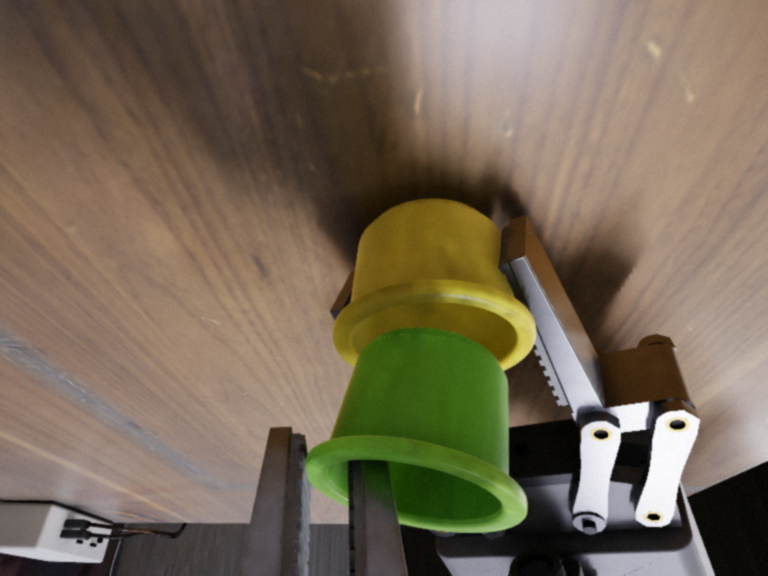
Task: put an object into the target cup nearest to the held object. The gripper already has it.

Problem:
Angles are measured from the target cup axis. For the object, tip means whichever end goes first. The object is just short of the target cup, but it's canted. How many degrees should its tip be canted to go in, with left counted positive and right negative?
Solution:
+10.3°

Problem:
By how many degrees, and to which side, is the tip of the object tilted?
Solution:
10.3° to the right

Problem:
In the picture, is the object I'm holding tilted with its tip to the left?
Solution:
No

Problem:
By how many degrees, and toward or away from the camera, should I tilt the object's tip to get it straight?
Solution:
6.3 degrees, toward the camera.

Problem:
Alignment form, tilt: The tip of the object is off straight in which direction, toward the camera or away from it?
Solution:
The tip is off straight by 6.3° away from the camera.
